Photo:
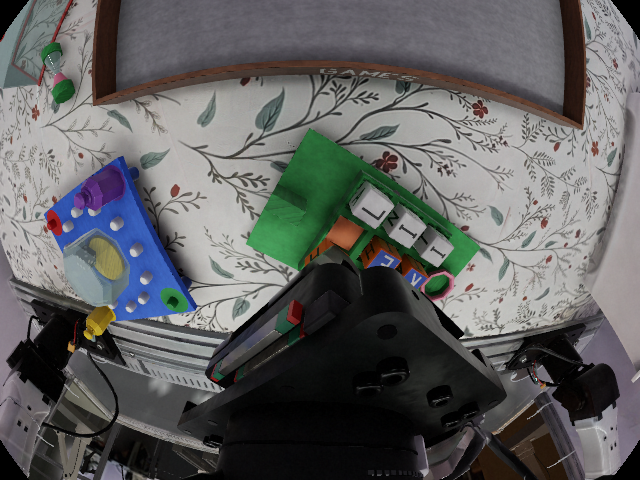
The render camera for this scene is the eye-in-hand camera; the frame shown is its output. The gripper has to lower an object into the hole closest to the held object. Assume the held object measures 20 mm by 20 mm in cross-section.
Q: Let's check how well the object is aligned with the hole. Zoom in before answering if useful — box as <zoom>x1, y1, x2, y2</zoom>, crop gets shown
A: <zoom>260, 180, 400, 320</zoom>
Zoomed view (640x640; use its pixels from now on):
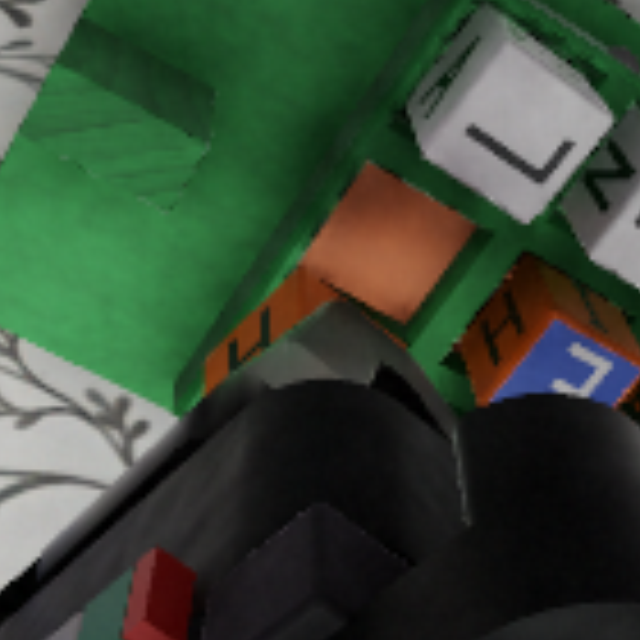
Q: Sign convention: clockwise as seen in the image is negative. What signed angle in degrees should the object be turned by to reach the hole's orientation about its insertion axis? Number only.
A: 10.1
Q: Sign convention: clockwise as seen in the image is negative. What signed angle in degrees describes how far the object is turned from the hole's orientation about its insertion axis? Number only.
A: -10.1
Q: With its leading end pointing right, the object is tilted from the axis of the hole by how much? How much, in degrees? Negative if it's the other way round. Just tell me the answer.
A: -0.2
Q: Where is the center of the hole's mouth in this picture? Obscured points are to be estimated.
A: (389, 256)
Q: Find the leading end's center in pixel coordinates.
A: (305, 352)
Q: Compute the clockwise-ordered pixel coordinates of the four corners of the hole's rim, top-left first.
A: (367, 158), (494, 232), (409, 346), (284, 280)
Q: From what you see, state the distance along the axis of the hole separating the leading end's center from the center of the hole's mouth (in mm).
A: 25.8
